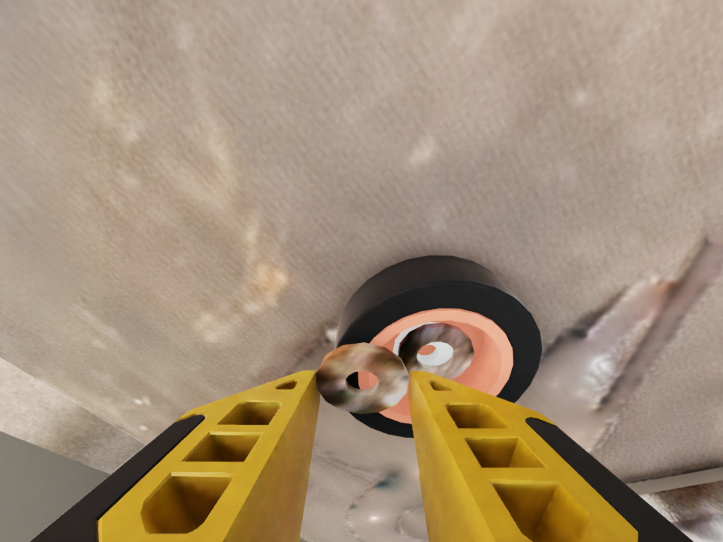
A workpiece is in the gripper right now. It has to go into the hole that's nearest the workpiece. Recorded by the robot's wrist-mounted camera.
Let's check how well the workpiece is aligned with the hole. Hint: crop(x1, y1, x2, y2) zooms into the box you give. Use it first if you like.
crop(150, 112, 580, 542)
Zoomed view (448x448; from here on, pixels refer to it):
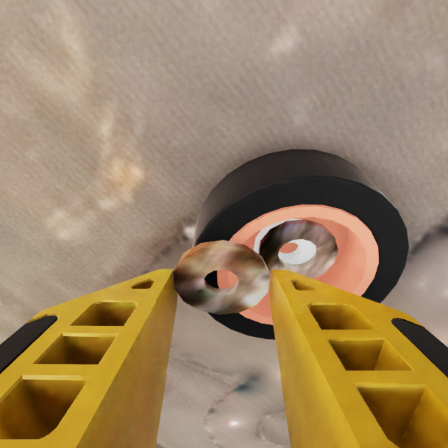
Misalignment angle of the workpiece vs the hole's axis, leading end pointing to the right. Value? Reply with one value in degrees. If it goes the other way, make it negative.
-1
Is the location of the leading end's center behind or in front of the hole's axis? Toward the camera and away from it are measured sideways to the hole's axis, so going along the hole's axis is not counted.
In front
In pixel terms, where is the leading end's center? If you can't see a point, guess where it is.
(221, 276)
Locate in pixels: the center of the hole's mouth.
(295, 273)
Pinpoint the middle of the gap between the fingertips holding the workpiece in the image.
(221, 281)
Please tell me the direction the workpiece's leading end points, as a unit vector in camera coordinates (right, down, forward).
[0.01, -0.44, 0.90]
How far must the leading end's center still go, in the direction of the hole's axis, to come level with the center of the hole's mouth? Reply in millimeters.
2 mm
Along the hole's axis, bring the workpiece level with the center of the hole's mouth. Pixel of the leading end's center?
(221, 271)
